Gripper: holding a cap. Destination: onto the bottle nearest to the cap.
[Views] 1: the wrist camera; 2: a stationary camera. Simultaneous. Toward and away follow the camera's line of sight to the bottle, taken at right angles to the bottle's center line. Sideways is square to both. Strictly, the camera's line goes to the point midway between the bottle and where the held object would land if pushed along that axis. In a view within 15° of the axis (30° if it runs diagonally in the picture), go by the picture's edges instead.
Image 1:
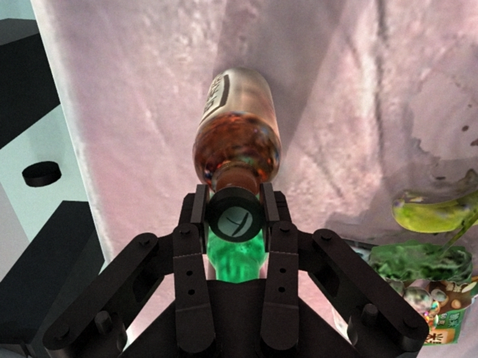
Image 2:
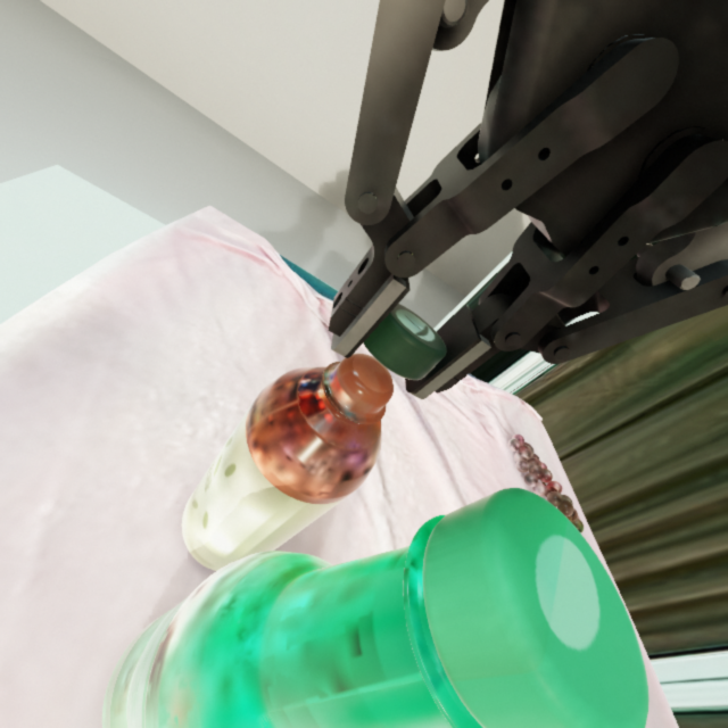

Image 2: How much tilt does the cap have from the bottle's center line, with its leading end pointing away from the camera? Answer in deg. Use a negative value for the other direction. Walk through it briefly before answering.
If it were straight, the cap would be seen about 60° from end-on
It's seen about 68° from end-on
Its rear end leans 68 - 60 = 8° further from the camera, so its leading end points nearer to the camera
Final answer: -8
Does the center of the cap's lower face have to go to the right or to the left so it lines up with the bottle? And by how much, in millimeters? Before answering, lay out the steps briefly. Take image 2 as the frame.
Leading end at x=390, y=353, bottle at x=374, y=371
Gap along the axis ≈ 11.4 mm
Pushed straight on, it lands at x=373, y=371
Its miss has a component of 1.2 px to the left
Scale that way ≈ 2.44 px/mm
Offset = 1.2 / 2.44 = 0.5 mm
Final answer: Right, 0.5 mm
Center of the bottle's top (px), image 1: x=235, y=196
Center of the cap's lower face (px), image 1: x=234, y=207
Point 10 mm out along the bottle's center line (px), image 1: x=235, y=206
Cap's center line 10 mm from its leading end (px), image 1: x=234, y=216
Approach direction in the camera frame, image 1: [0.00, -0.54, 0.84]
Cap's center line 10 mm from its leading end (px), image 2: x=406, y=335
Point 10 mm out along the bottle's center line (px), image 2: x=389, y=356
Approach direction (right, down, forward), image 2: [-0.56, 0.61, 0.56]
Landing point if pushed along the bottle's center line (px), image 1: x=235, y=196
